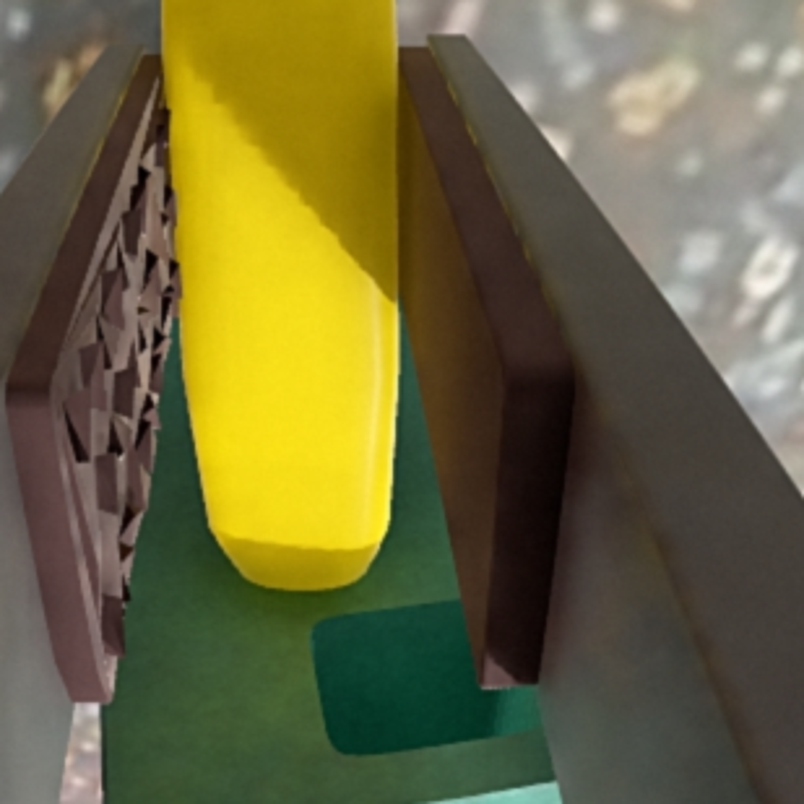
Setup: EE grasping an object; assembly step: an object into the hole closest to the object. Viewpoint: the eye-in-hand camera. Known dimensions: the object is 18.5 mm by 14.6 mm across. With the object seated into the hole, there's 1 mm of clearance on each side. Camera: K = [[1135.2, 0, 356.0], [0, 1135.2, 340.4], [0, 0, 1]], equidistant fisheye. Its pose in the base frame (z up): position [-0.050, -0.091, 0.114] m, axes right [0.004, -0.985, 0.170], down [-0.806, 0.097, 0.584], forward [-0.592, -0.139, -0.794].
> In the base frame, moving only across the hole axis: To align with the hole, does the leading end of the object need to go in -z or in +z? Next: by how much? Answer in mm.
+z, 14.7 mm
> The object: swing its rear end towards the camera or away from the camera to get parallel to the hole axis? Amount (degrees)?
Towards, 10°
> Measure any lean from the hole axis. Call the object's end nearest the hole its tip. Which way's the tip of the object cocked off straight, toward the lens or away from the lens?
Toward
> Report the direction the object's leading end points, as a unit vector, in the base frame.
[-0.99, 0.02, 0.17]
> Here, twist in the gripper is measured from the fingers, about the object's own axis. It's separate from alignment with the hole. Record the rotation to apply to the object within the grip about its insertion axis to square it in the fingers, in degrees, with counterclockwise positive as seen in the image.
+5°
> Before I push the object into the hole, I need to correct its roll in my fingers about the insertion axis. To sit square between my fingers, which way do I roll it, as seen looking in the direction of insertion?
Counterclockwise
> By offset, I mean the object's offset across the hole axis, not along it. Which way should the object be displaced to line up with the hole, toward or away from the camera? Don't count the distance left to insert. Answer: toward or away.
toward
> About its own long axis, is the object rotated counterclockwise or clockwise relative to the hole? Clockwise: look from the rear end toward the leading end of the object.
Clockwise
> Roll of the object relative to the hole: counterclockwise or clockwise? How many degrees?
Clockwise, 11°
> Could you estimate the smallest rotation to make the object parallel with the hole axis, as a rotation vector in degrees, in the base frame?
[0, -10, 1]
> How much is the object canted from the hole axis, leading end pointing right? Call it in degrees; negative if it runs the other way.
+1
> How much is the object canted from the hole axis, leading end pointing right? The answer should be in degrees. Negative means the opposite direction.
+1
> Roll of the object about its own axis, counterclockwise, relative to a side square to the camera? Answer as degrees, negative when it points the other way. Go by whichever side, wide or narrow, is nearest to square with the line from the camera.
-5
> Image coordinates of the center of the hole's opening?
(427, 672)
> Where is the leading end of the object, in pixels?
(303, 558)
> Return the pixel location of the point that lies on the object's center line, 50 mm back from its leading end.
(284, 51)
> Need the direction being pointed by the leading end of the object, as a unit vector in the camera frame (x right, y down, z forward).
[0.01, 0.89, 0.45]
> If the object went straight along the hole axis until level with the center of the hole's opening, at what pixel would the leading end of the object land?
(303, 570)
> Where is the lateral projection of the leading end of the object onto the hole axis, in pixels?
(428, 660)
